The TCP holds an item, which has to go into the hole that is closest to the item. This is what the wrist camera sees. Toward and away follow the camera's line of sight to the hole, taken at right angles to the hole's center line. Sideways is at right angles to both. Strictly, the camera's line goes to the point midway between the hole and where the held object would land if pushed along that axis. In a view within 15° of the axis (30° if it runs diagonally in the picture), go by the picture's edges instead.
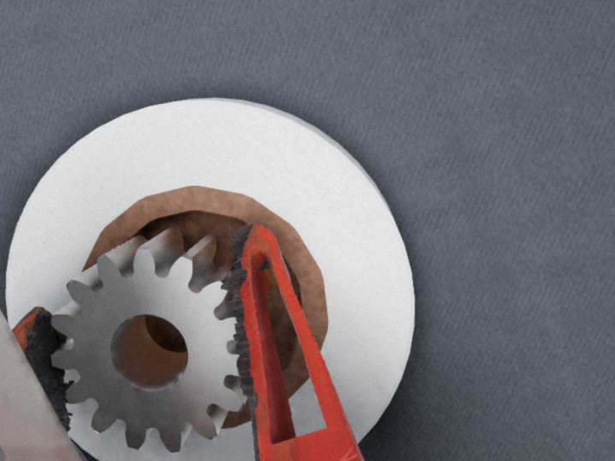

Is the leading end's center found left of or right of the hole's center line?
Left
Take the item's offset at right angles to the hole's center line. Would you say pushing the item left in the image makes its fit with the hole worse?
Yes
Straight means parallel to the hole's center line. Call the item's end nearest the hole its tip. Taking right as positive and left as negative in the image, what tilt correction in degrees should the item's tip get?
-2.7°
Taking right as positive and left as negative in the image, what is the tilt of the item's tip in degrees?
2.7°
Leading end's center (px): (177, 319)
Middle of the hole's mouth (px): (199, 312)
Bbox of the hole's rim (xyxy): [101, 210, 302, 407]
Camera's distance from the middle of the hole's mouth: 18.5 cm
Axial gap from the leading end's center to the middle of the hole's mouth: 6.8 mm
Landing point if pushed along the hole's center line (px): (183, 311)
